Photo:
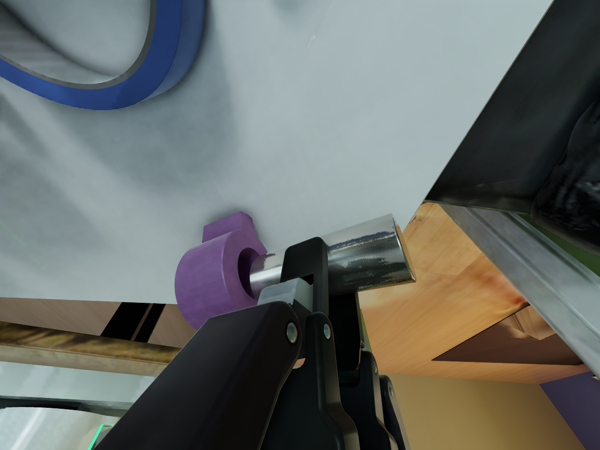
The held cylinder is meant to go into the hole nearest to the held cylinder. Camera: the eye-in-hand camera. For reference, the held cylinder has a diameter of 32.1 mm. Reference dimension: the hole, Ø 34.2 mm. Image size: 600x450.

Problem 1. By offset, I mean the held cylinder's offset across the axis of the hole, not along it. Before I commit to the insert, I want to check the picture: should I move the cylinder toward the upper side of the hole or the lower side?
Move it toward the upper side in the picture.
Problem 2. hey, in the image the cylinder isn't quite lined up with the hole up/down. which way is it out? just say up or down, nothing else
down
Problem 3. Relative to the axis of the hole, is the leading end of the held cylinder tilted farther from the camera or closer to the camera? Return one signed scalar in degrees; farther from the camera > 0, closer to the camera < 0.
12
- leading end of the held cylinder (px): (267, 279)
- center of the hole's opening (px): (254, 272)
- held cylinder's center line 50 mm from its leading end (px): (340, 261)
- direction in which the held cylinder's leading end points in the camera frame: [-0.83, 0.31, 0.46]
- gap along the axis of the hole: 8.4 mm
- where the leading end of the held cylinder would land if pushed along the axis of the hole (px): (256, 283)
